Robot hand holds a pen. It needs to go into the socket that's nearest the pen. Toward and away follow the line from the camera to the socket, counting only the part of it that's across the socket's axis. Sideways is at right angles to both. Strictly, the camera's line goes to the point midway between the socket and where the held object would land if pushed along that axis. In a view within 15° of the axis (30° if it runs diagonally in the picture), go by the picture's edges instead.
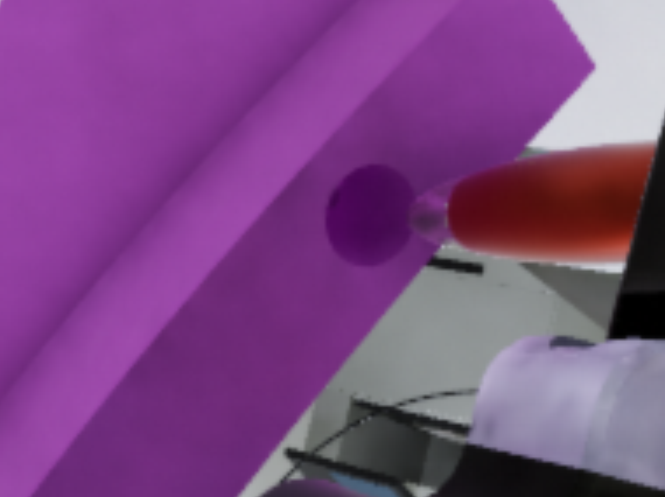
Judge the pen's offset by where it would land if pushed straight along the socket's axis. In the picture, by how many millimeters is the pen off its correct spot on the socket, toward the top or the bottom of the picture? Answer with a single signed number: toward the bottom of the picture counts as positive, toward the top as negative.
-2.6 mm
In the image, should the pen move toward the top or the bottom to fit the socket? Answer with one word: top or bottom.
bottom
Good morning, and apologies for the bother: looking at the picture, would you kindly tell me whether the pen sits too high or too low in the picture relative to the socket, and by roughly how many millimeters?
Too high, by 2.6 mm
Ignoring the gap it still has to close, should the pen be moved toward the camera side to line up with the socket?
Yes
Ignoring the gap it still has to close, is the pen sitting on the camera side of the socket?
No
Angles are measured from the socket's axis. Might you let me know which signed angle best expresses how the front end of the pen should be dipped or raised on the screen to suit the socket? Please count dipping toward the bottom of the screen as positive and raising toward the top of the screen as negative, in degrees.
-14.3°
